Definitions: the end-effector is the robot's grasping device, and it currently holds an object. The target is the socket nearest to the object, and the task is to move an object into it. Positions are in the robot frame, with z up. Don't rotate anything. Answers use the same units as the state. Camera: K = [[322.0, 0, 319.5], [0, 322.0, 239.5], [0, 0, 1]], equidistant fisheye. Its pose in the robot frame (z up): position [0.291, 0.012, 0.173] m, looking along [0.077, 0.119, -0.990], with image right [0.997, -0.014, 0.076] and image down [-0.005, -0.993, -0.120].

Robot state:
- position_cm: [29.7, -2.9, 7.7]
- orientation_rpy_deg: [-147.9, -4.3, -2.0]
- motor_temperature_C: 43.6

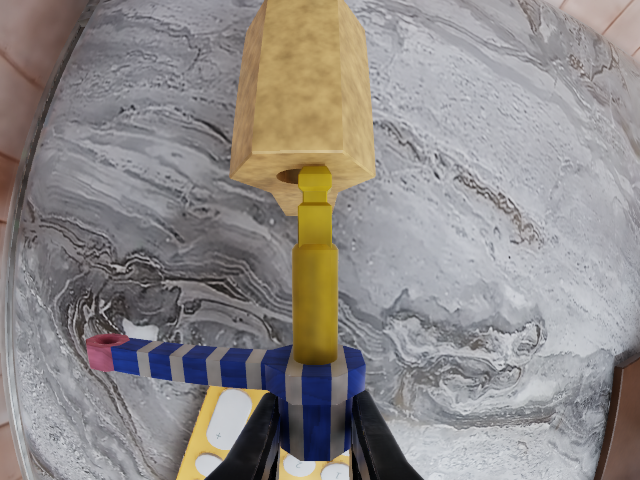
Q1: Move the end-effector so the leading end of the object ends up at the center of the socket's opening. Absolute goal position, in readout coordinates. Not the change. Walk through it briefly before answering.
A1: Now at [29.7, -2.9, 7.7]
Move by [-0.3, 0.1, -1.0]
x: 29.7 - 0.3 = 29.4
y: -2.9 + 0.1 = -2.8
z: 7.7 - 1.0 = 6.7
So: [29.4, -2.8, 6.7]
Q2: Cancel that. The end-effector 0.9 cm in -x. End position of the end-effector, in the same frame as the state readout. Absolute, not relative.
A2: [28.8, -2.9, 7.7]
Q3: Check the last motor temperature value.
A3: 43.6 C
